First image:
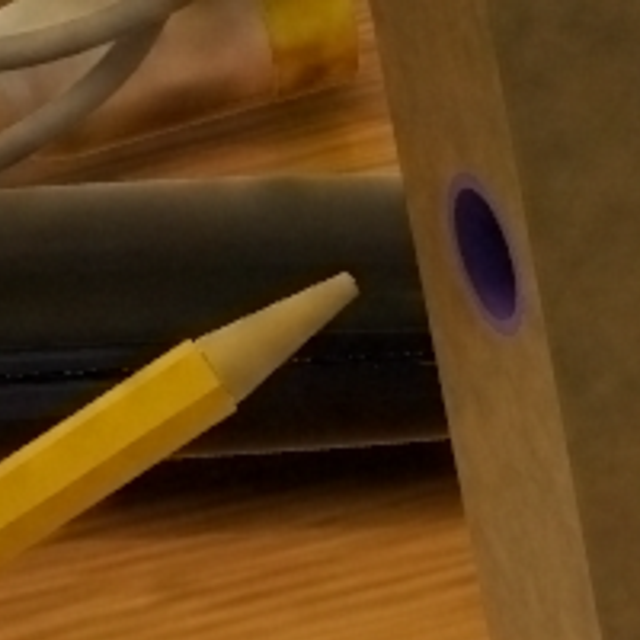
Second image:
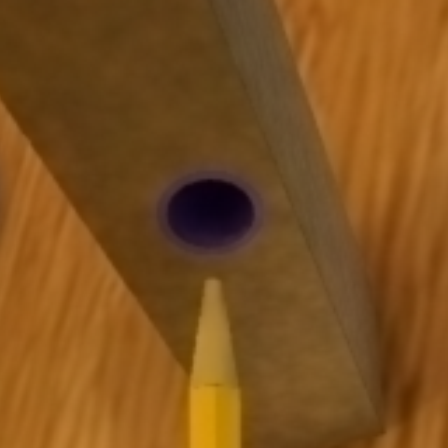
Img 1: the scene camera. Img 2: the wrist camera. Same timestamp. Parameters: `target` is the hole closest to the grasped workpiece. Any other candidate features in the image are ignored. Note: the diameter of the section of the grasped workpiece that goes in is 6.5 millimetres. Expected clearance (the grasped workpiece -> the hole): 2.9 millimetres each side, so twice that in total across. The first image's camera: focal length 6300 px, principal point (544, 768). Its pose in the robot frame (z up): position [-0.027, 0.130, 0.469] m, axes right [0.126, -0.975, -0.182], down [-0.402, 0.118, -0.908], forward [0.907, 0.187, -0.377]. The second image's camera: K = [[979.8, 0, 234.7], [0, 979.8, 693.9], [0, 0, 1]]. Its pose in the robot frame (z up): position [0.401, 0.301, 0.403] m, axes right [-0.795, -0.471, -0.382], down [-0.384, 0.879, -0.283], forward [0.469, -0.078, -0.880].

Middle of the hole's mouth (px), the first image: (485, 254)
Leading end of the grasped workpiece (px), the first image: (353, 281)
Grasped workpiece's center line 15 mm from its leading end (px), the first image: (209, 376)
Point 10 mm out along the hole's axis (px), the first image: (382, 287)
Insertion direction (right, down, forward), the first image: [0.89, -0.31, 0.33]
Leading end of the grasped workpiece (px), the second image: (213, 281)
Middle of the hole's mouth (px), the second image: (210, 215)
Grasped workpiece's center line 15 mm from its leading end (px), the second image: (214, 395)
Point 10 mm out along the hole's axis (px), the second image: (211, 273)
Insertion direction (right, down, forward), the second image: [-0.03, -0.95, 0.32]
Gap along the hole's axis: 12.9 mm
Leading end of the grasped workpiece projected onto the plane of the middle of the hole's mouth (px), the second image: (211, 204)
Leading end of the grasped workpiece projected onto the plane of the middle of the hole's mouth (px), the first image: (485, 239)
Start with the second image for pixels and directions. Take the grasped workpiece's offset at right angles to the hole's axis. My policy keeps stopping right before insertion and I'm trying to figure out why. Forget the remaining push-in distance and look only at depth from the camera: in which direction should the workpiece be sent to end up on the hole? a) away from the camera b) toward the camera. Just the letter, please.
a
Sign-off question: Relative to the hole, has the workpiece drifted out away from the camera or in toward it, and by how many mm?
In toward the camera, 1.8 mm
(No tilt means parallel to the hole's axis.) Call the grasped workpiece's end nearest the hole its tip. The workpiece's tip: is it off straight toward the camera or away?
Toward, by 22°.
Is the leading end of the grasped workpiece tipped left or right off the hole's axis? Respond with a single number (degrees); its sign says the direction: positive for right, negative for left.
1
